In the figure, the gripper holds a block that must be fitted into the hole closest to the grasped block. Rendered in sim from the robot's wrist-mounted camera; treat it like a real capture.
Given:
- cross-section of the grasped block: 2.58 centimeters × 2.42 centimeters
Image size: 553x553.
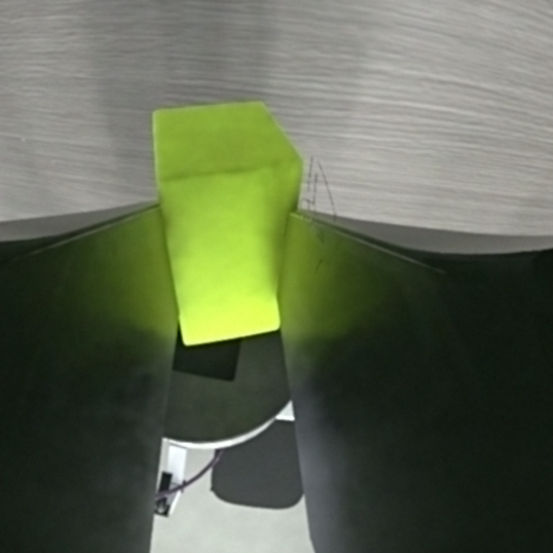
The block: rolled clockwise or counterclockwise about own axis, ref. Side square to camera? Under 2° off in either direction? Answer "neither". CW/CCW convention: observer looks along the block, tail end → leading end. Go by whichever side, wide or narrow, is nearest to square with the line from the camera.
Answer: counterclockwise

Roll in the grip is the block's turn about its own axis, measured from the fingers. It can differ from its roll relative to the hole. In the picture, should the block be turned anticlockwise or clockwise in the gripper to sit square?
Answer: clockwise

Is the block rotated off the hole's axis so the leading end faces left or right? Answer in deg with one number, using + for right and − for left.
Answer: -1

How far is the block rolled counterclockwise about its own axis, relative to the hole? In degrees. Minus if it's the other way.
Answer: 22

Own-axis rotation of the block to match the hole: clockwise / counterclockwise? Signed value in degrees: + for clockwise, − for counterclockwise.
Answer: 22

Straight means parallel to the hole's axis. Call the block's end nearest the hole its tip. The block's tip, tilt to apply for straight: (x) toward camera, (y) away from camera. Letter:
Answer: y

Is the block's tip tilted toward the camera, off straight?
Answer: Yes.
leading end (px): (222, 299)
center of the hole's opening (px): (197, 330)
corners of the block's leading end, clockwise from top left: (173, 270), (254, 258), (280, 329), (184, 346)
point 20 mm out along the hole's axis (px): (192, 305)
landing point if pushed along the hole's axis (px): (224, 331)
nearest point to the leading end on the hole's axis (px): (190, 298)
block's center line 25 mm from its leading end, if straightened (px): (221, 249)
